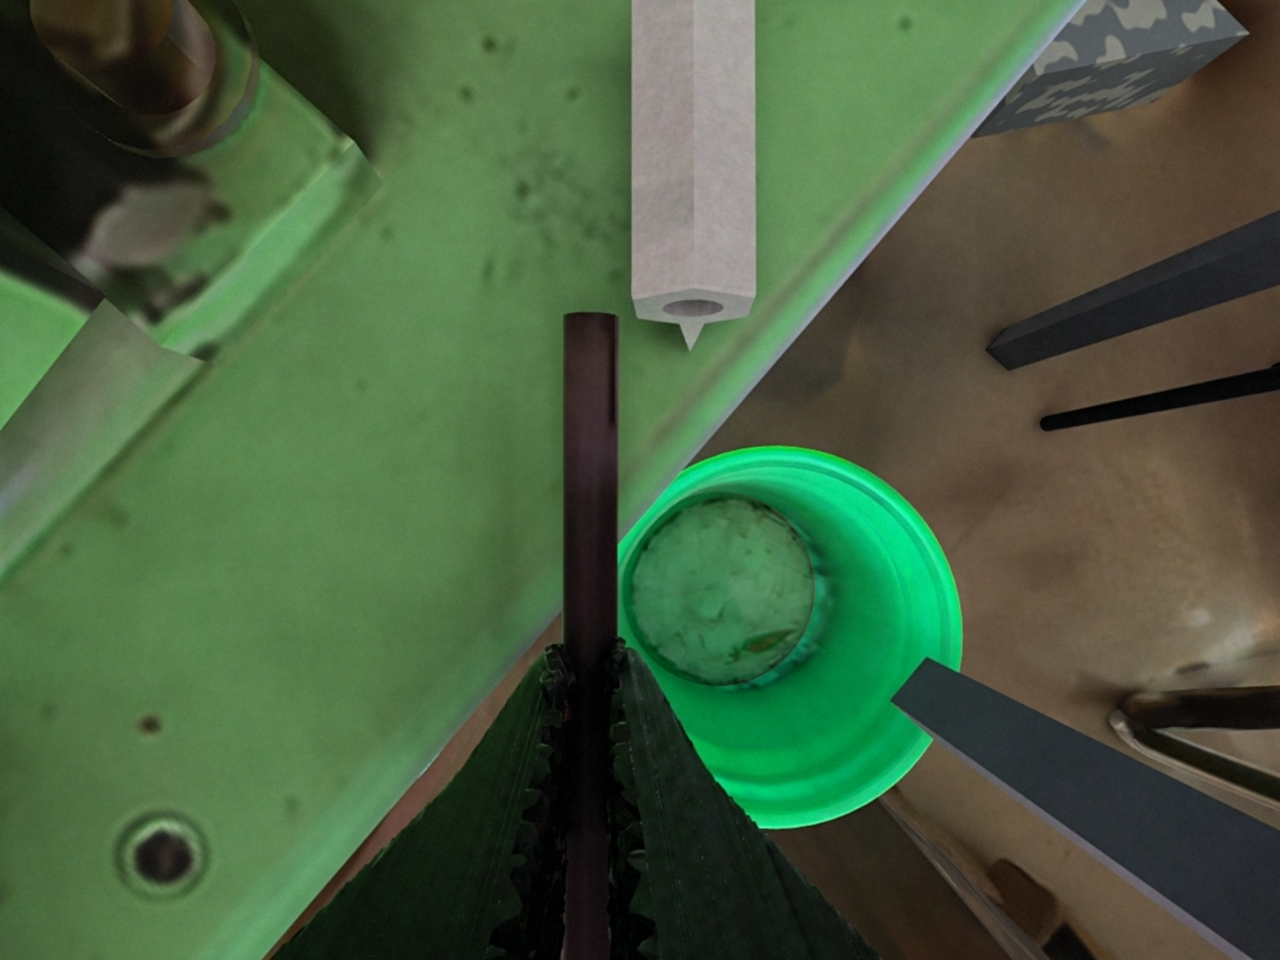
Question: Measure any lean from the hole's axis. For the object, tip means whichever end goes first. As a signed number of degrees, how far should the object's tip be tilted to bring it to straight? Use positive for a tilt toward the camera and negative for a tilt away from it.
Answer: -5°

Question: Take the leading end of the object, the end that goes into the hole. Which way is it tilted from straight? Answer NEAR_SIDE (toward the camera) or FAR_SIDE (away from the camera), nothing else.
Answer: NEAR_SIDE

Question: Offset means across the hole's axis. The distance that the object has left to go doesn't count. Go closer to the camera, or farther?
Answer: Farther.

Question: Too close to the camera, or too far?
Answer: Too close.

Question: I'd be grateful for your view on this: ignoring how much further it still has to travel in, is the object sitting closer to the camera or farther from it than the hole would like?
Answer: closer

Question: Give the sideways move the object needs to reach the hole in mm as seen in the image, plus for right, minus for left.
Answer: +13.9 mm

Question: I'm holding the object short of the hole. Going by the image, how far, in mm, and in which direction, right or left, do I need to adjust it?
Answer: 13.9 mm, right

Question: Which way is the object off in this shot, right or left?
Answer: It's off to the left.
